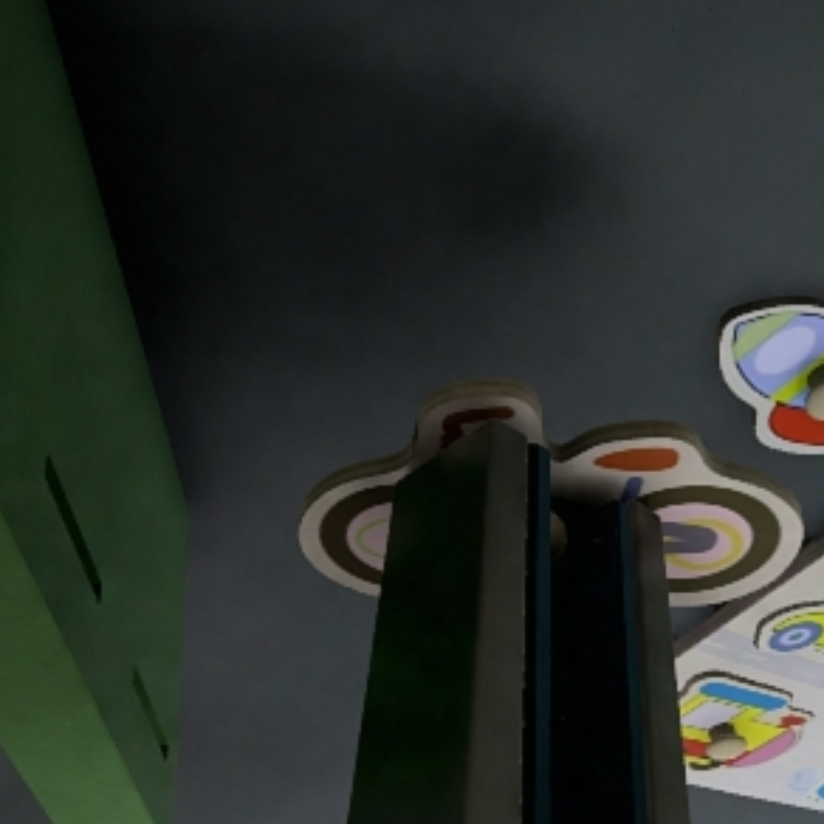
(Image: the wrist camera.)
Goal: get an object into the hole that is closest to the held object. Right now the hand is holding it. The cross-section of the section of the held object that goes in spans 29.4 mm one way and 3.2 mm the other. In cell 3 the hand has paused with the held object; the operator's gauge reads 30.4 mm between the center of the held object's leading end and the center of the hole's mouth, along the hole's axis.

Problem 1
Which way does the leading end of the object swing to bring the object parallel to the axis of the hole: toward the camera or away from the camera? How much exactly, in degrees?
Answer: 4 degrees toward
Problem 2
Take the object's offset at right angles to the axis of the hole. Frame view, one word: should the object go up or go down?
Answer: up
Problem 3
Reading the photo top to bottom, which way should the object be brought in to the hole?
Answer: Toward the top
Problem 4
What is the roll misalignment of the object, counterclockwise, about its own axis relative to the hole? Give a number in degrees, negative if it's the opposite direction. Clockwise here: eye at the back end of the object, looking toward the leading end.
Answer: 1
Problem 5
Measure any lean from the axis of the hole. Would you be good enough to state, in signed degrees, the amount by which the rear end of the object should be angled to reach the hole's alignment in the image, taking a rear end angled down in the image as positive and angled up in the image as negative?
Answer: -8°
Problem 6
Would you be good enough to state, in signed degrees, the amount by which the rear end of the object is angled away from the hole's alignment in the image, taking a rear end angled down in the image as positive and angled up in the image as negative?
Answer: +8°
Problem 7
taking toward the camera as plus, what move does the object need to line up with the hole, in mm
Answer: +2.4 mm
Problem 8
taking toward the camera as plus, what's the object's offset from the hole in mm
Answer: -2.4 mm
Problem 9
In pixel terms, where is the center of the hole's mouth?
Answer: (75, 533)
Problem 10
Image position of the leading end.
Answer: (299, 529)
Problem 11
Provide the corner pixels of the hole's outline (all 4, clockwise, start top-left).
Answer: (47, 451), (102, 583), (99, 606), (43, 474)
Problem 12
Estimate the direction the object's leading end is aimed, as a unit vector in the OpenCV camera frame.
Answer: [-1.00, -0.04, -0.01]
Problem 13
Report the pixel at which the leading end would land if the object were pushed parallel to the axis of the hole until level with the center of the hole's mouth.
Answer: (81, 550)
